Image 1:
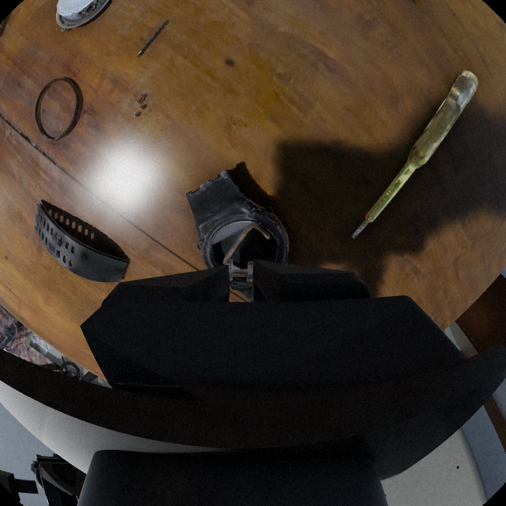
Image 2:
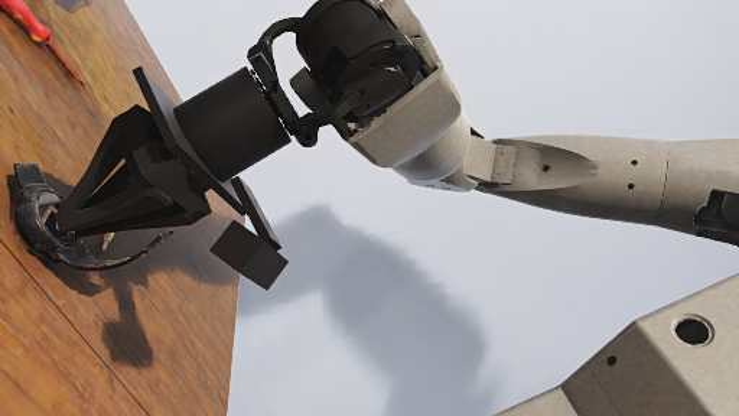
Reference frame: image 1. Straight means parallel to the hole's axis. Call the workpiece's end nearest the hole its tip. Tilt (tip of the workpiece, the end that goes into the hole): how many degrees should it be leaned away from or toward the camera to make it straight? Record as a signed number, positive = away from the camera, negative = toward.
7°
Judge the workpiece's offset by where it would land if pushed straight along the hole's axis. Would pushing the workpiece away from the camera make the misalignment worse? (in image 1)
Yes
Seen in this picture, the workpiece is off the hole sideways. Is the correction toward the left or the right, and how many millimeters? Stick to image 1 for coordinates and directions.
Toward the right, 2.2 mm
